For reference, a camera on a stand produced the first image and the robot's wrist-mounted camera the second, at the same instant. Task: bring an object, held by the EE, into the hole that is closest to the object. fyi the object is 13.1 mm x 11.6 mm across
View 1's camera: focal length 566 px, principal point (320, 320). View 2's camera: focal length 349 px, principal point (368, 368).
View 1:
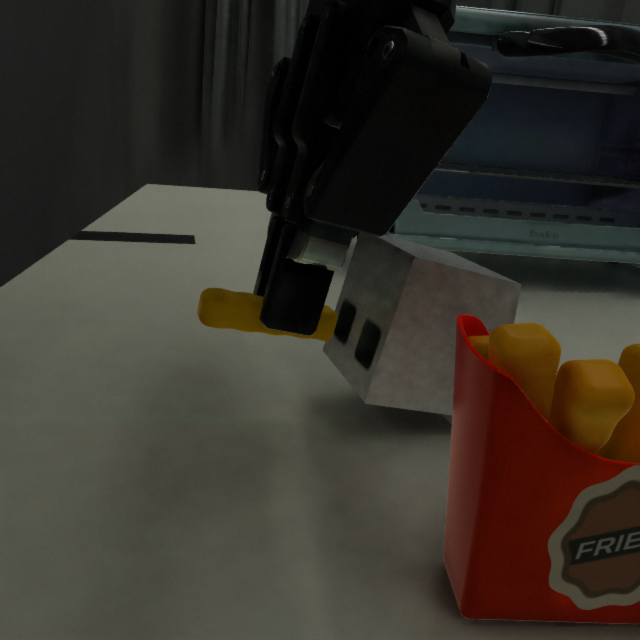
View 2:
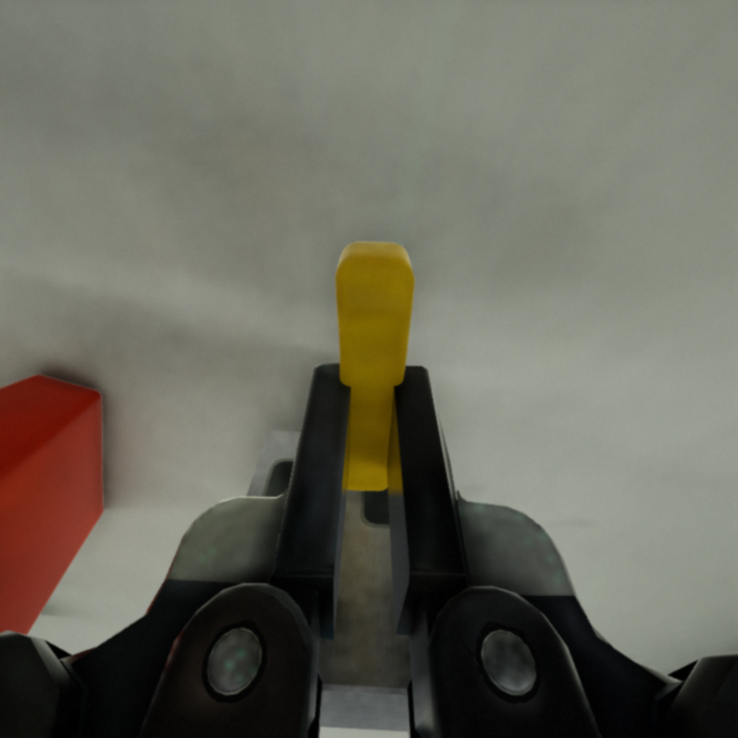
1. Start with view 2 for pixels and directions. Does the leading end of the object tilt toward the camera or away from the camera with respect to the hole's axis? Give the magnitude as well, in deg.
2.2 deg toward
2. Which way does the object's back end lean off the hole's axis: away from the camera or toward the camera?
away
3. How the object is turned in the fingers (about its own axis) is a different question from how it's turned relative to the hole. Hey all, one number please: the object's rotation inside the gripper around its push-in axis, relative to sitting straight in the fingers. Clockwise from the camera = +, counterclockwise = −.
2.1°
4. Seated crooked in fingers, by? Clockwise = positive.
+2.1°
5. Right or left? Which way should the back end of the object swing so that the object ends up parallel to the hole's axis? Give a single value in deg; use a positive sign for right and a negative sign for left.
1.2
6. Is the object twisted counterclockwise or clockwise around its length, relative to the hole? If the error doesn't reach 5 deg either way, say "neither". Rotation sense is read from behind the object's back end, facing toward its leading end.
neither
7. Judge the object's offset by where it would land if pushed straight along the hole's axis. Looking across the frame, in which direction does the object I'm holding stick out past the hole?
To the left.
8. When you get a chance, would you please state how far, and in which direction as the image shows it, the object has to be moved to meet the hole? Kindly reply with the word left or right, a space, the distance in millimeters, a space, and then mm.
right 7.4 mm
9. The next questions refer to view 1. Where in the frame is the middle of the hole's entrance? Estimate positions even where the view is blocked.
(344, 321)
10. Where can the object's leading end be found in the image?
(332, 324)
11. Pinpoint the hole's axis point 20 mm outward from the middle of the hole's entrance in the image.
(299, 312)
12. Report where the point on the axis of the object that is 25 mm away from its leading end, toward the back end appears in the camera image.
(272, 315)
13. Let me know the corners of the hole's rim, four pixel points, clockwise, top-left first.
(344, 298), (357, 309), (345, 346), (333, 333)
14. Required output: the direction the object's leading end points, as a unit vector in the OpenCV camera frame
[0.91, 0.13, 0.39]
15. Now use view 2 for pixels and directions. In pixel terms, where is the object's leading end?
(365, 473)
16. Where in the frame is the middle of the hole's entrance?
(393, 493)
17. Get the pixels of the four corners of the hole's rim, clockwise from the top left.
(366, 465), (420, 468), (425, 526), (363, 523)
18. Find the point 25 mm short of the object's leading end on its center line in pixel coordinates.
(368, 391)
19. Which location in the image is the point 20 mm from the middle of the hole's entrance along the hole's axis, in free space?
(402, 442)
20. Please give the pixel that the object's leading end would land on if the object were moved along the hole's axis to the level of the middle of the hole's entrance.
(364, 492)
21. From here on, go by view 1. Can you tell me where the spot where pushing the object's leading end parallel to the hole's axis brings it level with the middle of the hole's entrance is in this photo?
(351, 327)
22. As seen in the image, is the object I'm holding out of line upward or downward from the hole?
downward
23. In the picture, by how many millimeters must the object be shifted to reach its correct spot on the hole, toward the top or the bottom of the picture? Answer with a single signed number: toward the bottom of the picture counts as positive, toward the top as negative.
-1.9 mm
